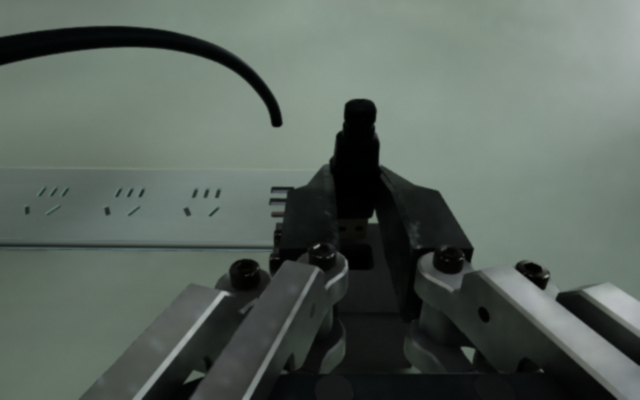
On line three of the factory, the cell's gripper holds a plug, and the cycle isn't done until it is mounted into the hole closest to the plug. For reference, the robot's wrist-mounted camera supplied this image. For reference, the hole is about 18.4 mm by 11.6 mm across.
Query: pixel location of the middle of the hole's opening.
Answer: (346, 256)
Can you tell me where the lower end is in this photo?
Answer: (348, 234)
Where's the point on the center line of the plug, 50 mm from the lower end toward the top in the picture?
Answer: (359, 117)
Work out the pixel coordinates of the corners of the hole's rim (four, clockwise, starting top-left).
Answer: (320, 243), (371, 243), (374, 270), (320, 269)
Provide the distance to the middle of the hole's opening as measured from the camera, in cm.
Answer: 13.7 cm
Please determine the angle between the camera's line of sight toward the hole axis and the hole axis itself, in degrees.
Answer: 37.8°
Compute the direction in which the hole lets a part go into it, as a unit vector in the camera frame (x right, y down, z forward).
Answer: [-0.01, 0.72, 0.70]
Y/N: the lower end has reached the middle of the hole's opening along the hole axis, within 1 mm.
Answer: Yes
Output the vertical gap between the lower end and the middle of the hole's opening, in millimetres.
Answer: 0.1 mm
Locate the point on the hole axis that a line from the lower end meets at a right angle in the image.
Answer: (346, 256)
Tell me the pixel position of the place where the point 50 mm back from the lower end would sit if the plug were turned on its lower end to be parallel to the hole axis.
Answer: (359, 116)
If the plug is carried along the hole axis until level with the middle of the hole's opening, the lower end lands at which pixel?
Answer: (348, 234)
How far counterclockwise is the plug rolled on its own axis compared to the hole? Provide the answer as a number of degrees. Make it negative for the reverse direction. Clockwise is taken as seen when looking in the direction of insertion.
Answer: 2.9
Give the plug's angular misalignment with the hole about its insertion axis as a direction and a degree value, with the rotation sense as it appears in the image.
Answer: anticlockwise 2.9 deg
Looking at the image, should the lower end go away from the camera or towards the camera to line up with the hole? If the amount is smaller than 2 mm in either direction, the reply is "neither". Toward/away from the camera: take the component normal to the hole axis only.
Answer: Towards
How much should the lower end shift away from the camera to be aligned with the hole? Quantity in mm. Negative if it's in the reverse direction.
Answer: -10.0
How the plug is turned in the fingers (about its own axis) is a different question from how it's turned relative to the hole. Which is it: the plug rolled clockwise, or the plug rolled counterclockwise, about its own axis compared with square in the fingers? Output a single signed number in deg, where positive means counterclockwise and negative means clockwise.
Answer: 2.4
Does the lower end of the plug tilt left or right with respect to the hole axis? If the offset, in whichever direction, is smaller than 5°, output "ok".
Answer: ok
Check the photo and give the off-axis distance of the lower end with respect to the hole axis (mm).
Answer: 10.0 mm
